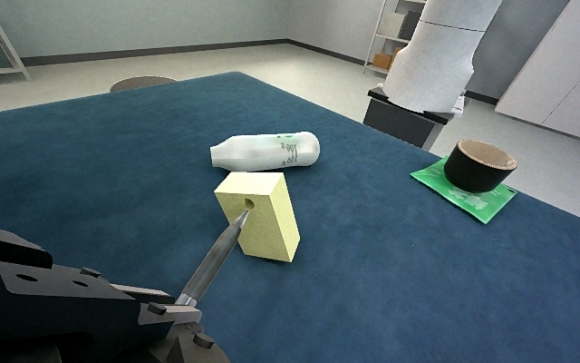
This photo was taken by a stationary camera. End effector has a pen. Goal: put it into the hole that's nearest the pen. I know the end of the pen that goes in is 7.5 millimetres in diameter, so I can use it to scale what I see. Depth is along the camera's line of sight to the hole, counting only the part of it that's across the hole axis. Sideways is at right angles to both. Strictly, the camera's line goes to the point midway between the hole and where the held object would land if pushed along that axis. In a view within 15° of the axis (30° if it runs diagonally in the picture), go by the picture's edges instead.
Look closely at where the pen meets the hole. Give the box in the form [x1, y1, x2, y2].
[170, 180, 270, 280]
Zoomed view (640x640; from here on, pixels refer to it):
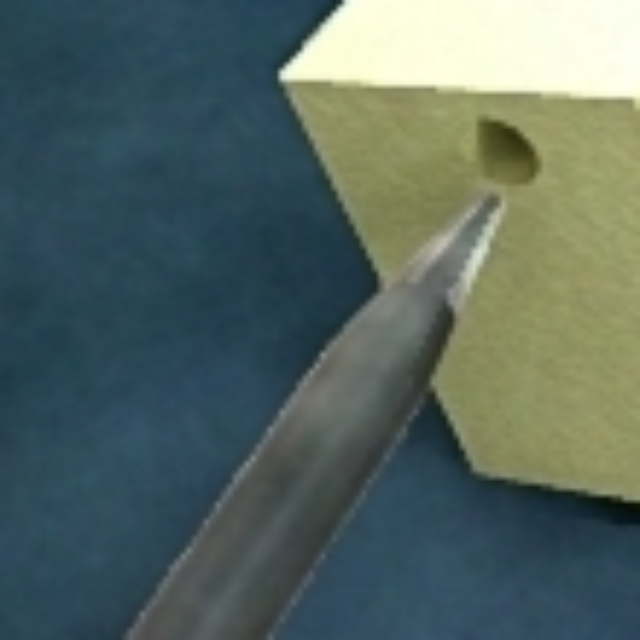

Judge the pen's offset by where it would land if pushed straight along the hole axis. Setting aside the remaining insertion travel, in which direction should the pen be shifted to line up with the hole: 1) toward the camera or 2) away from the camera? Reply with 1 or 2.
1

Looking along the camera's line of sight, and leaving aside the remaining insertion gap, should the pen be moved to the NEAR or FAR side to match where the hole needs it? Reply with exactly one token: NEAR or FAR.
NEAR

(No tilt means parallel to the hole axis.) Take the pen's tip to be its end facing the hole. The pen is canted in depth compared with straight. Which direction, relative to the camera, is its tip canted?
Toward the camera
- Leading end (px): [492, 200]
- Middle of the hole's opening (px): [497, 152]
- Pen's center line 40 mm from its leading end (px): [246, 567]
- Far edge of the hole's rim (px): [482, 175]
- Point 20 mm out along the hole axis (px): [394, 301]
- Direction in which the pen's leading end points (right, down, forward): [0.37, -0.66, 0.66]
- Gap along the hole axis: 2.8 mm
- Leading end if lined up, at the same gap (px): [484, 170]
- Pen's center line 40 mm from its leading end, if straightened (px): [257, 549]
